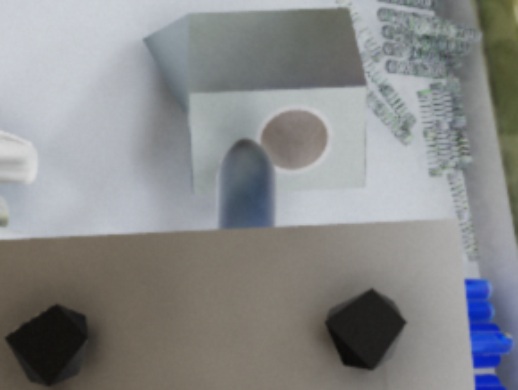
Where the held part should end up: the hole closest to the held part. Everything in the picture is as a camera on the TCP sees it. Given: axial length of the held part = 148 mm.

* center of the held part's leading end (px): (245, 150)
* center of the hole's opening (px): (294, 140)
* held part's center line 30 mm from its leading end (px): (246, 221)
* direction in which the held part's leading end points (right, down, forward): [-0.04, -0.33, 0.94]
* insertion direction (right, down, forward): [-0.06, -0.42, 0.91]
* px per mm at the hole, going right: 4.3
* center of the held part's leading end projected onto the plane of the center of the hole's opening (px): (245, 142)

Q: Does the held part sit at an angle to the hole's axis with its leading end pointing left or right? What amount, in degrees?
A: right, 1 degree

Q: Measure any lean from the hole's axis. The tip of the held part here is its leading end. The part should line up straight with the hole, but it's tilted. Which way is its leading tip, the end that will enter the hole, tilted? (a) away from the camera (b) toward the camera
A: a

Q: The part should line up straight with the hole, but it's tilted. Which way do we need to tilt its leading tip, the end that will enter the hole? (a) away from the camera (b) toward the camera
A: b
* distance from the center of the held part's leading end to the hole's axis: 11.2 mm
